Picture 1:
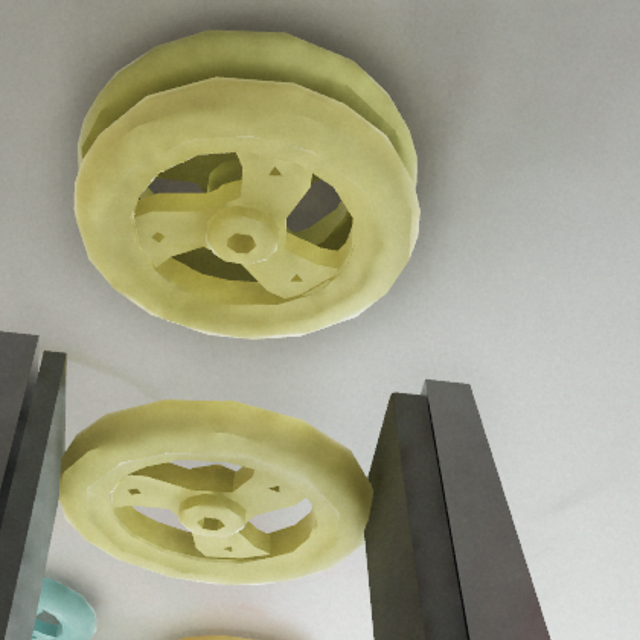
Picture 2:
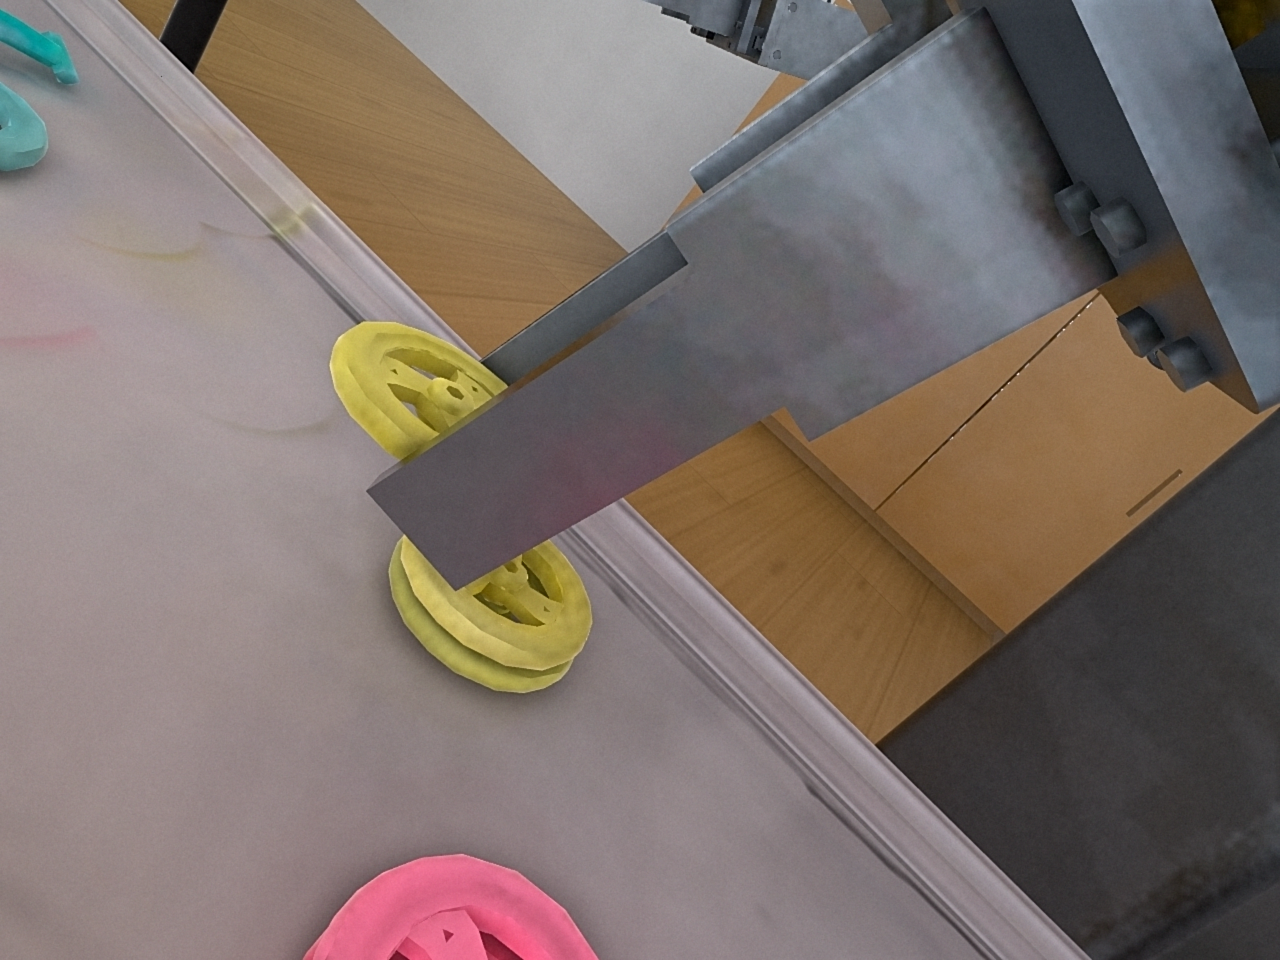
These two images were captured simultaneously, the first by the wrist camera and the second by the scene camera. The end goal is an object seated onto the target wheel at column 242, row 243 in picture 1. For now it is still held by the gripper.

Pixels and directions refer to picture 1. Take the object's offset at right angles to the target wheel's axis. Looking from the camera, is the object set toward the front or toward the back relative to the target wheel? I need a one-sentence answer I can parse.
It is set toward the back.
